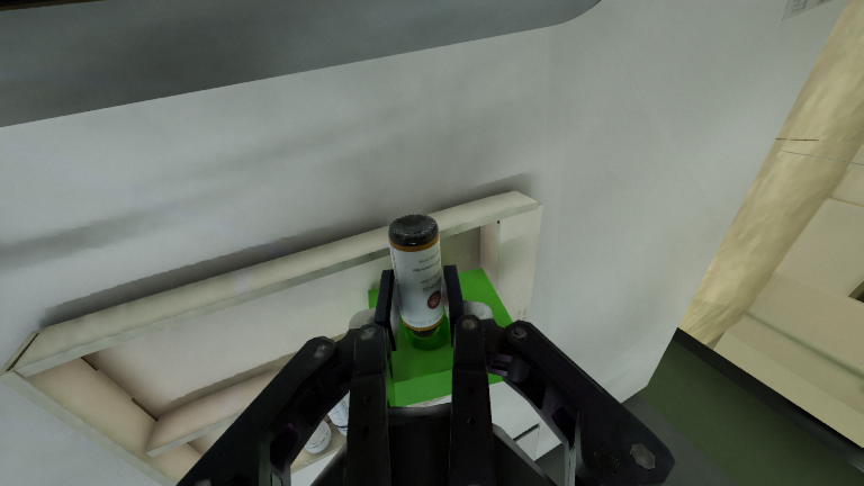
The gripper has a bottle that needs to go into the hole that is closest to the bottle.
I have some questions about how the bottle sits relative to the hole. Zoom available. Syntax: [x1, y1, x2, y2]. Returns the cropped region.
[300, 170, 540, 410]
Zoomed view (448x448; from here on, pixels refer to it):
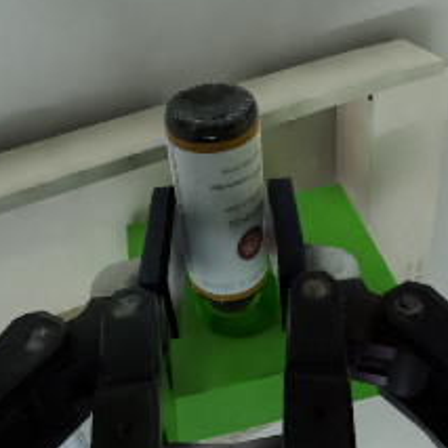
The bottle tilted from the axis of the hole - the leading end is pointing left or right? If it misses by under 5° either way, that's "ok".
ok
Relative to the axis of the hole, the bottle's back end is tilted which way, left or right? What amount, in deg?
1° right
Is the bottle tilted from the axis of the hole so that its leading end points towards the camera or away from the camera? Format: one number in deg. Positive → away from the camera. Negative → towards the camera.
0
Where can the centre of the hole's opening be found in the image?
[241, 299]
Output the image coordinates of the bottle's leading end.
[231, 293]
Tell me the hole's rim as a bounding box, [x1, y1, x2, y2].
[196, 265, 286, 338]
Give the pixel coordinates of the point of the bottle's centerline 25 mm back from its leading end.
[224, 235]
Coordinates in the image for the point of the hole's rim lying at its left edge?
[196, 306]
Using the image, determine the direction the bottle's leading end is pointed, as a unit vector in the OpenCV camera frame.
[0.06, 0.83, 0.55]
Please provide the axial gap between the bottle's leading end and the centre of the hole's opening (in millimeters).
4
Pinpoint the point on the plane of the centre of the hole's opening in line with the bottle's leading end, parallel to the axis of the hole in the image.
[232, 302]
